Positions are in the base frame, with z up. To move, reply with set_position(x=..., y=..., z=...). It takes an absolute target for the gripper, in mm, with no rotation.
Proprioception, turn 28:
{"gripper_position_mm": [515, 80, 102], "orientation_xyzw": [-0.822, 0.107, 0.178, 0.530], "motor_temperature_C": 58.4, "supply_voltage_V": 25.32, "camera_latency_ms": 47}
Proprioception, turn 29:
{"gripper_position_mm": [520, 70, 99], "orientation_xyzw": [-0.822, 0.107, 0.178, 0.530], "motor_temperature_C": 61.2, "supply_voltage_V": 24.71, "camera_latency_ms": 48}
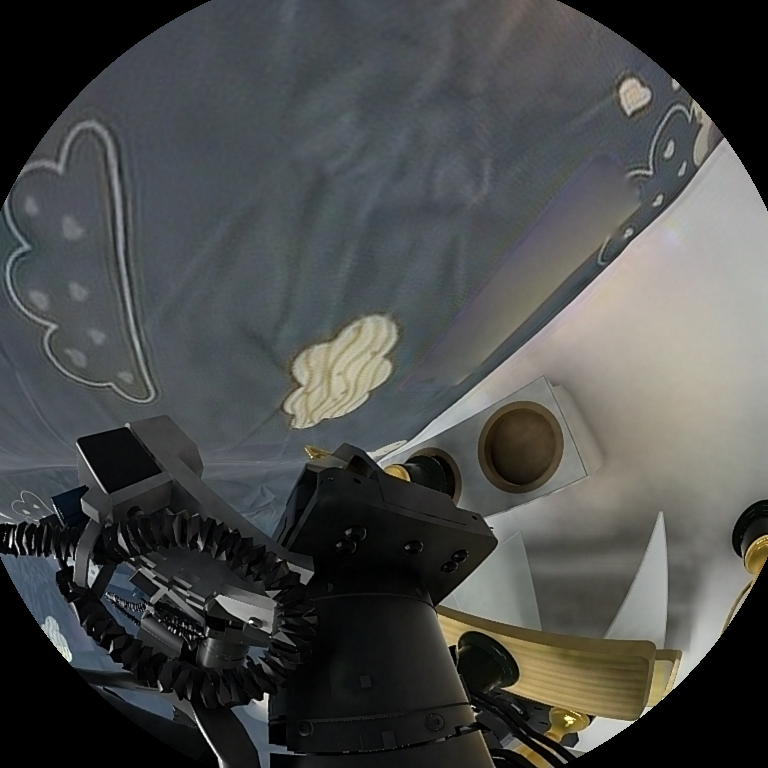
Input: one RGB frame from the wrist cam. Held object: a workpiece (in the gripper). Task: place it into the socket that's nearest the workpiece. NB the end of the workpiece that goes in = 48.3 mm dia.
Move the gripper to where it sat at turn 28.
set_position(x=515, y=80, z=102)

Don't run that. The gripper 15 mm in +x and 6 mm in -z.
set_position(x=535, y=70, z=93)
